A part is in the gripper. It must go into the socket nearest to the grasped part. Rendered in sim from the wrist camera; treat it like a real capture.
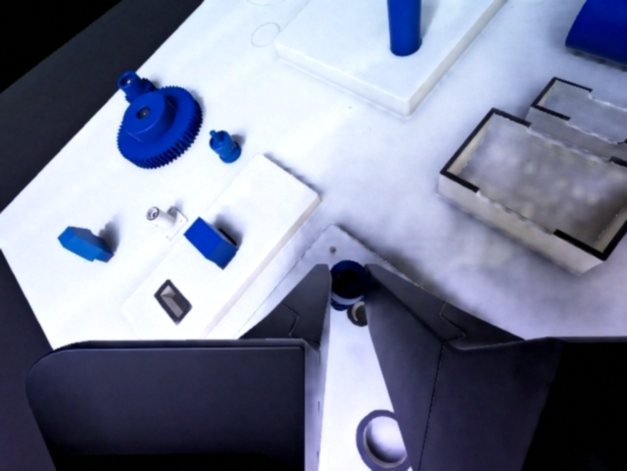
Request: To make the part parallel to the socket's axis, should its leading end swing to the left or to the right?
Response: right
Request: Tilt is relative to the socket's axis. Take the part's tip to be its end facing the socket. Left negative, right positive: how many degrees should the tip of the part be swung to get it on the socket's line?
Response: 17°
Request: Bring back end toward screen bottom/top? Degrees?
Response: Toward screen bottom, 3°
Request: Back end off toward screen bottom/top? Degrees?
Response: Toward screen top, 3°
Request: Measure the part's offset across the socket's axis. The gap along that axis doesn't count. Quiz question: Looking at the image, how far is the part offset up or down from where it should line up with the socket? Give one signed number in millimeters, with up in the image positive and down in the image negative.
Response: +1.8 mm
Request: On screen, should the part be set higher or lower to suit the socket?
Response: lower
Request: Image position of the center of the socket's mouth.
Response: (361, 311)
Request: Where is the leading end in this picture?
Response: (339, 300)
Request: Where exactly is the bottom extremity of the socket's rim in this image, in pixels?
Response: (362, 321)
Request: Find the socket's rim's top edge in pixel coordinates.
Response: (361, 301)
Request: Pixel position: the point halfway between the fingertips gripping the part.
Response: (341, 279)
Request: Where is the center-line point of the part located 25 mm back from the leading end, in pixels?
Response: (346, 283)
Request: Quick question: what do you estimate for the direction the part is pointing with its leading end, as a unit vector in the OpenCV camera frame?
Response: [-0.01, 0.40, 0.91]
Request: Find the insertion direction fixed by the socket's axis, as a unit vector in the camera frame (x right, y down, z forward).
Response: [0.28, 0.34, 0.90]
